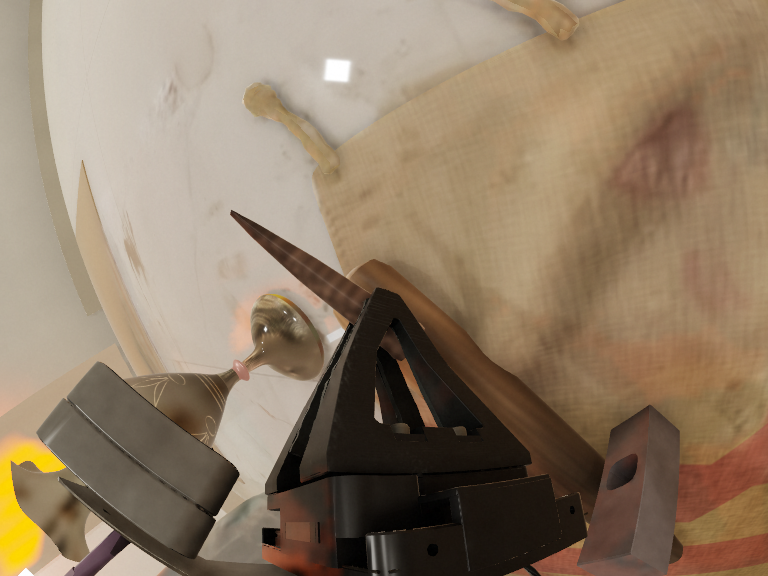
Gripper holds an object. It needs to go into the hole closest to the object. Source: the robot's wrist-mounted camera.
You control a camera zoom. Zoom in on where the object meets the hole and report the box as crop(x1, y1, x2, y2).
crop(280, 106, 750, 576)
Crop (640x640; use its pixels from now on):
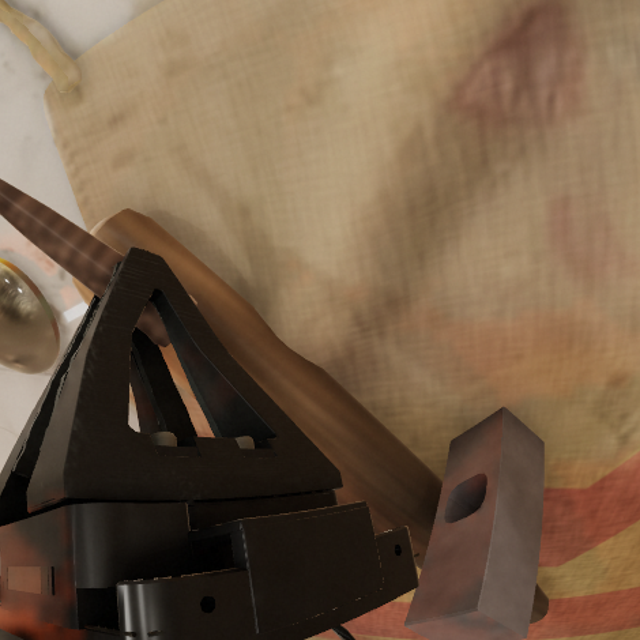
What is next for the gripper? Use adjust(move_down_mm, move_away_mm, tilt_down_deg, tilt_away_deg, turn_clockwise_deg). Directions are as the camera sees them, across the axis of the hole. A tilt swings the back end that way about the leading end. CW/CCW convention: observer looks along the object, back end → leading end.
adjust(-10.7, 0.3, -2, 15, 0)
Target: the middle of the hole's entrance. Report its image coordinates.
(465, 498)
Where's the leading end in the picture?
(180, 325)
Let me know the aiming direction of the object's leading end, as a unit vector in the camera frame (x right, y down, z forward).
[0.81, 0.58, 0.02]
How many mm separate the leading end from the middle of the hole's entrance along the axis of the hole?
118.8 mm
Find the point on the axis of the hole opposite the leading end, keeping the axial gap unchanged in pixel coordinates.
(201, 298)
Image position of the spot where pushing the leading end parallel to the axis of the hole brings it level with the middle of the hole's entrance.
(447, 523)
